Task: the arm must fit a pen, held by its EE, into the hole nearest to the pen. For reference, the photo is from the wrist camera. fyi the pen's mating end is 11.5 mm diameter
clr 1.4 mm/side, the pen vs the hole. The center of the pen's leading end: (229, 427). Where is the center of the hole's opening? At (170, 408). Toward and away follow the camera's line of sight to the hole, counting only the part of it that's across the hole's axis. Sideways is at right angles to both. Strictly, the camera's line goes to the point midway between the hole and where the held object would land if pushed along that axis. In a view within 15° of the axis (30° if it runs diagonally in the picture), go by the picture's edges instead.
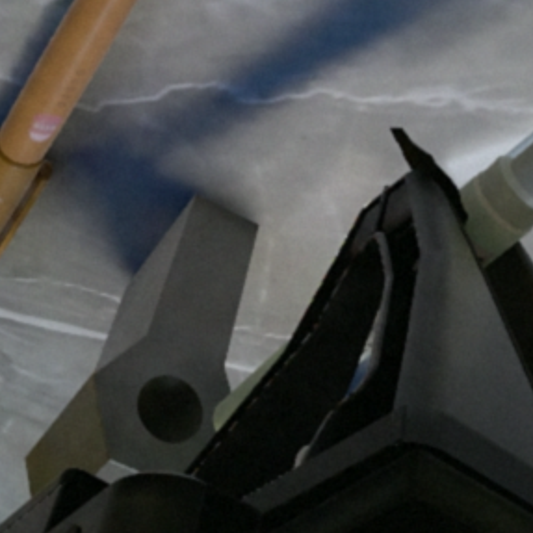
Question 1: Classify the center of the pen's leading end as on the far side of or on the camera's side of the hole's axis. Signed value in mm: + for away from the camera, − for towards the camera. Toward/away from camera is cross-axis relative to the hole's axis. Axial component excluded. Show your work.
Leading end at (229, 427), hole at (170, 408)
Gap along the axis ≈ 5.0 mm
Pushed straight in, it lands at (218, 436)
Its miss has a component of 18.2 px away from the camera
Scale that way ≈ 4.26 px/mm
Offset = 18.2 / 4.26 = 4.3 mm
Answer: 4.3

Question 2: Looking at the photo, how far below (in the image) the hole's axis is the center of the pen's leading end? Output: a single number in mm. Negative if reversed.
10.7

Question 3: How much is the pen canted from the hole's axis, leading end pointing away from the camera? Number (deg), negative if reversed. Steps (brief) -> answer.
Leading end at (229, 427)
50 mm back along its center line: (392, 293)
If it were straight, that would be at (360, 313)
The difference has a component of 41.8 px away from the camera
At about 4.23 px/mm, that's 41.8 / 4.23 = 9.9 mm
Its back end leans asin(9.9 / 50) = 11° that way, so its leading end points towards the camera
Answer: -11

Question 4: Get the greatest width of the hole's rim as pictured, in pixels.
71 px

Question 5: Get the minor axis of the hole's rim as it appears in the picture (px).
61 px

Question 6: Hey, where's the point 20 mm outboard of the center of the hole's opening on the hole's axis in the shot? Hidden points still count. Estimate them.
(211, 367)
